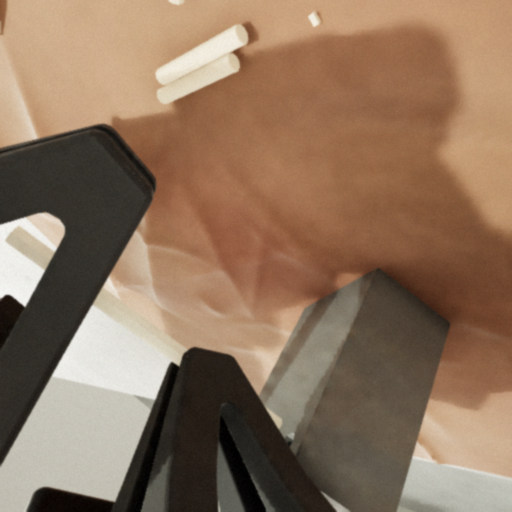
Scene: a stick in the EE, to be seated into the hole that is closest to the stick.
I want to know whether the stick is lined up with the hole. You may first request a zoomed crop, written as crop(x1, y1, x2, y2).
crop(240, 380, 340, 480)
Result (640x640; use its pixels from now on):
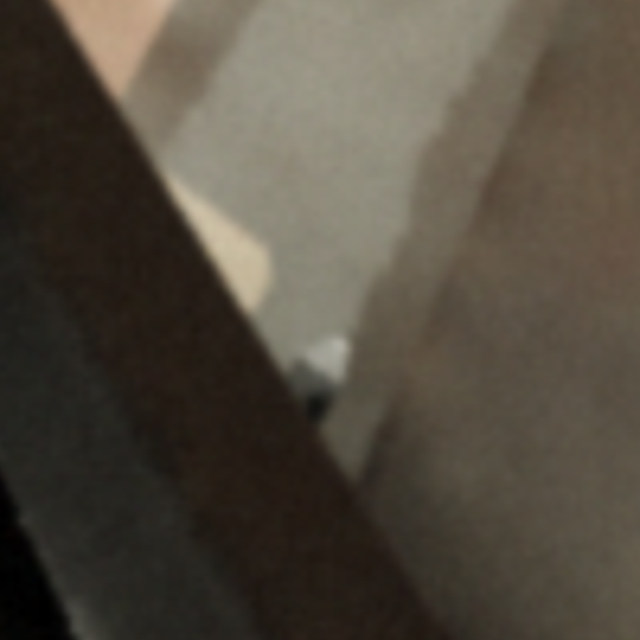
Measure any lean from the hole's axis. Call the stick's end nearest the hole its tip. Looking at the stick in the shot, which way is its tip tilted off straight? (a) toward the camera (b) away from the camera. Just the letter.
b
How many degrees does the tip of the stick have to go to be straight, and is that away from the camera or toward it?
12°, toward the camera
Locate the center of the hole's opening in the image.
x=297, y=403
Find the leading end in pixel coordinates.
x=232, y=293
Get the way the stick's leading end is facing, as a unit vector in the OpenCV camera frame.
[0.72, 0.63, 0.29]
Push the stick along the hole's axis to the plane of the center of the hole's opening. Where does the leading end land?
x=326, y=359
